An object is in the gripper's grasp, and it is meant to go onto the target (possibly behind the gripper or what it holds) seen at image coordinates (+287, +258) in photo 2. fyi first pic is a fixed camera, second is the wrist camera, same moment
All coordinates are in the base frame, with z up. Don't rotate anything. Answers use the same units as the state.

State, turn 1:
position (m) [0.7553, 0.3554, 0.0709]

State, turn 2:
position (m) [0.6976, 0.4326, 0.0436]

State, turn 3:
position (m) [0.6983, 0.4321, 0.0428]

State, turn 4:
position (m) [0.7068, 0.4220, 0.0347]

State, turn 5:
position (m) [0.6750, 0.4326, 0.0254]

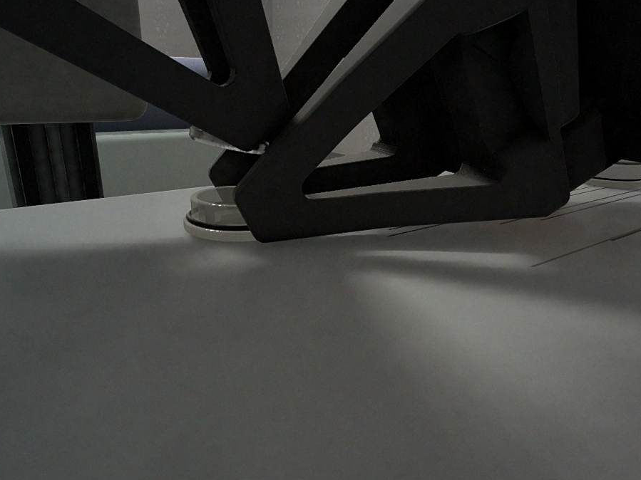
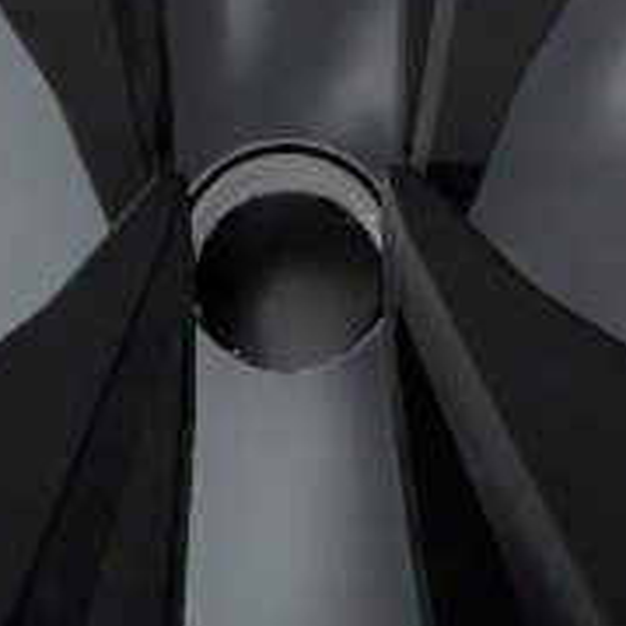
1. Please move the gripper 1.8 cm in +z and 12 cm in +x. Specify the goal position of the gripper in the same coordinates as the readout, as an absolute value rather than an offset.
[0.7950, 0.4326, 0.0434]
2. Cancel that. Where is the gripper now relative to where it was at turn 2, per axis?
[-0.0226, 0.0000, -0.0182]
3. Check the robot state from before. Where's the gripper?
[0.6750, 0.4326, 0.0254]
